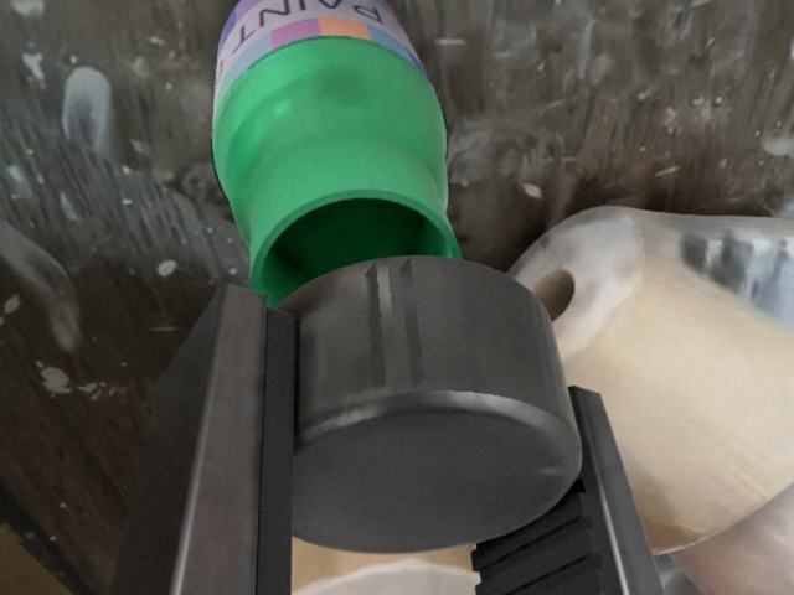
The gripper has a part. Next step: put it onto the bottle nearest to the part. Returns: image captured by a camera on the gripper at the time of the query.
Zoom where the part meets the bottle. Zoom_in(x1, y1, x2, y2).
zoom_in(230, 90, 660, 520)
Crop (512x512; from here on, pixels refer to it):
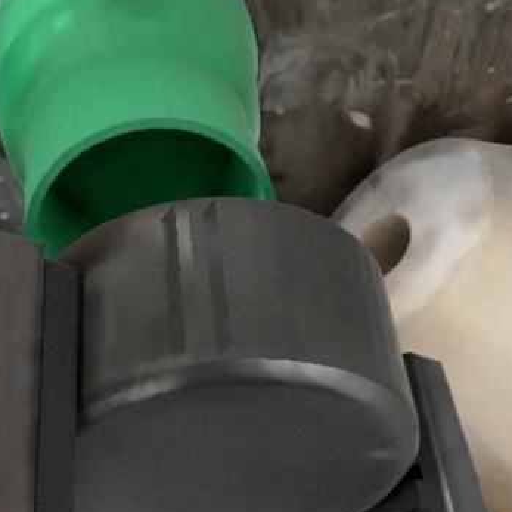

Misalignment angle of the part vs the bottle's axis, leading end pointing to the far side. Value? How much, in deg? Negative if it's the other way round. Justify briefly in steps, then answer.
Leading end at (207, 318)
10 mm back along its center line: (215, 405)
If it were straight, that would be at (225, 390)
The difference has a component of 14.4 px to the far side
At about 7.41 px/mm, that's 14.4 / 7.41 = 1.9 mm
Its tail end leans asin(1.9 / 10) = 11° that way, so its leading end points to the near side
So: -11

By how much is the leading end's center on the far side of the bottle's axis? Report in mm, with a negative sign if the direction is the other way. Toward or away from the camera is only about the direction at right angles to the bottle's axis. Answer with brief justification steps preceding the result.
Leading end at (207, 318), bottle at (153, 229)
Gap along the axis ≈ 14.1 mm
Pushed straight on, it lands at (186, 235)
Its miss has a component of 12.7 px to the far side
Scale that way ≈ 7.18 px/mm
Offset = 12.7 / 7.18 = 1.8 mm
So: 1.8

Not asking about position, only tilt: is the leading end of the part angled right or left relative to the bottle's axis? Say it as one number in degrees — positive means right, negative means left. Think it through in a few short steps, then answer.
Leading end at (207, 318)
10 mm back along its center line: (215, 405)
If it were straight, that would be at (225, 390)
The difference has a component of 12.0 px left
At about 10.85 px/mm, that's 12.0 / 10.85 = 1.1 mm
Its tail end leans asin(1.1 / 10) = 6° that way, so its leading end points right
So: 6

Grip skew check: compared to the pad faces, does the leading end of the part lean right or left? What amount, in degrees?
right, 1°

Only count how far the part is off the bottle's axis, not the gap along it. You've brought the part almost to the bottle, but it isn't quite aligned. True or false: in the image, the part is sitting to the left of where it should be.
False

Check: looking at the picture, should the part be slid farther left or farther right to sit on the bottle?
Farther left

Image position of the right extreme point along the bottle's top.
(278, 201)

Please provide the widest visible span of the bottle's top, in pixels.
256 px

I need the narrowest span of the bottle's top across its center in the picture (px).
204 px

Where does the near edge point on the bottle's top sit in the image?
(127, 120)

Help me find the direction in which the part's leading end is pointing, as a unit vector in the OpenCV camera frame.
[-0.08, -0.76, 0.65]

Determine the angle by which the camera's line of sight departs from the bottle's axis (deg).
37°

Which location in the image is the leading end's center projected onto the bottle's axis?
(170, 313)
